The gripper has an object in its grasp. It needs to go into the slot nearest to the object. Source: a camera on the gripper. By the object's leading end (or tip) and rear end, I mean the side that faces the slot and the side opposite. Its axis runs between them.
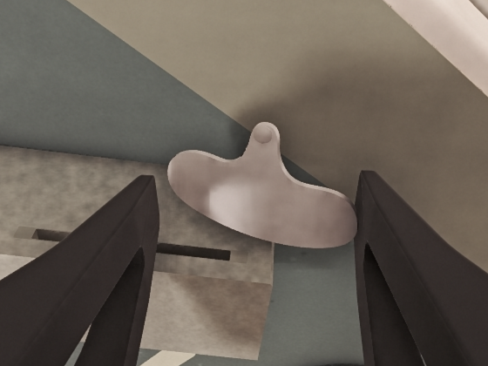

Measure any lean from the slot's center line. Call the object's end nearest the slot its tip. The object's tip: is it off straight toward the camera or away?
Toward, by 12°.
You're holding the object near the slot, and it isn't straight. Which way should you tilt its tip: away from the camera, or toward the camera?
away
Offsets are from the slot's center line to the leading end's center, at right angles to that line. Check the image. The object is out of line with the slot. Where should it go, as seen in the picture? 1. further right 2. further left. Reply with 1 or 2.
2
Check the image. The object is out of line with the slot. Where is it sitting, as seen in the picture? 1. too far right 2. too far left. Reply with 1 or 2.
1
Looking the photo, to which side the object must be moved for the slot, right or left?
Left
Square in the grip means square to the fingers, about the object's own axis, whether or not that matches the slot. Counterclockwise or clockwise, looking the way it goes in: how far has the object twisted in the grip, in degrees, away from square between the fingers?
clockwise, 20 degrees
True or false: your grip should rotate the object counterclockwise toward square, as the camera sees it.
True
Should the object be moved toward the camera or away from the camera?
away from the camera
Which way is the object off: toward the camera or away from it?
Toward the camera, 3.4 mm.
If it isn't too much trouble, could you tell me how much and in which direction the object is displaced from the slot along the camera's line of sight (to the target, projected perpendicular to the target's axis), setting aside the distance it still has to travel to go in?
3.4 mm toward the camera
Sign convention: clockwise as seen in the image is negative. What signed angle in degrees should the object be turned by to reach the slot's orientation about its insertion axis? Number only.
20
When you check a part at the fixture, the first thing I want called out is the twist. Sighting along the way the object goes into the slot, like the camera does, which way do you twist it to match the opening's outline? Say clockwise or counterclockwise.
counterclockwise
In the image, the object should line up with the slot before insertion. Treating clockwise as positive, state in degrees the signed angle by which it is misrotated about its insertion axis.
+20°
